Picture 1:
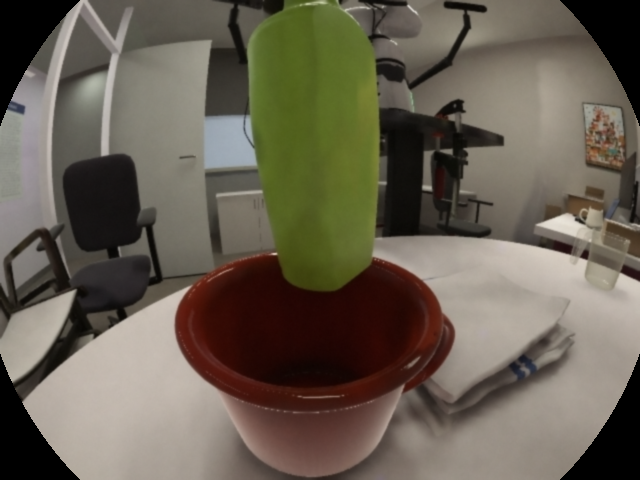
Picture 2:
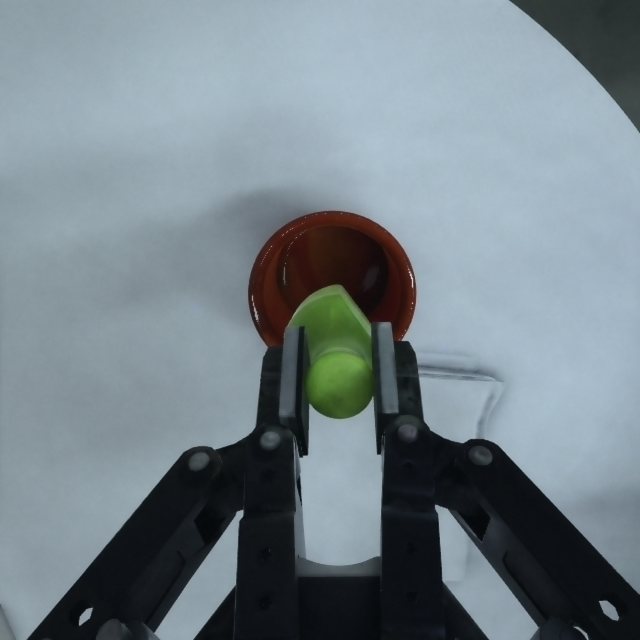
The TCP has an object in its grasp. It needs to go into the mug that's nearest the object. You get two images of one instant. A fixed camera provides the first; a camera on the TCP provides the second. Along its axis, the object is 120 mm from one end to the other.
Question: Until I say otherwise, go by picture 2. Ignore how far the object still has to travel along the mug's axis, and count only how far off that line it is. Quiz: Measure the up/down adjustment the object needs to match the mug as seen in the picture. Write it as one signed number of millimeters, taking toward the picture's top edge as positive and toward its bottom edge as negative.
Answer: +8.5 mm

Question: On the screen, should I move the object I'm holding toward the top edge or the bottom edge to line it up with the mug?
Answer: top

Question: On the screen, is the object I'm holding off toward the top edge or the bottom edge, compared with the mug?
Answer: bottom

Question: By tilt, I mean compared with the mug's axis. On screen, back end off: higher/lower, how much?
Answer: Higher, 4°

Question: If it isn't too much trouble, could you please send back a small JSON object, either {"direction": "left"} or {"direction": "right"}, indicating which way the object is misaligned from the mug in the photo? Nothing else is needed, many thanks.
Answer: {"direction": "right"}

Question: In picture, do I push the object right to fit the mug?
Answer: No

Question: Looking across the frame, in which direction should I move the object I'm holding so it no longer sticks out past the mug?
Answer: To the left.
